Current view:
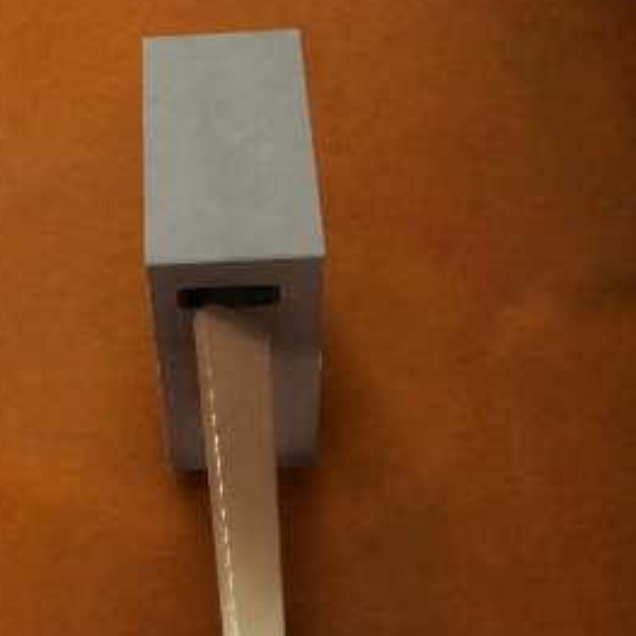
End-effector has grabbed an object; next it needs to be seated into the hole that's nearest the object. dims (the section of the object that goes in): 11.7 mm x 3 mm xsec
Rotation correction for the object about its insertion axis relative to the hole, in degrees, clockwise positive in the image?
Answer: -28

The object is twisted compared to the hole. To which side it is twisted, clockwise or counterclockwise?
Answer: Clockwise

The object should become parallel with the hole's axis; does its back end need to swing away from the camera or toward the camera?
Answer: away

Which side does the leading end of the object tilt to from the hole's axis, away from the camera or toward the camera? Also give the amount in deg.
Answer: away, 12°
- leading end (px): [230, 315]
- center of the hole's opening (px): [228, 296]
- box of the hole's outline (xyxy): [184, 286, 271, 307]
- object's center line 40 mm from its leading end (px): [246, 531]
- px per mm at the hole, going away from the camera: 3.8
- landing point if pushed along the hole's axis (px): [229, 297]
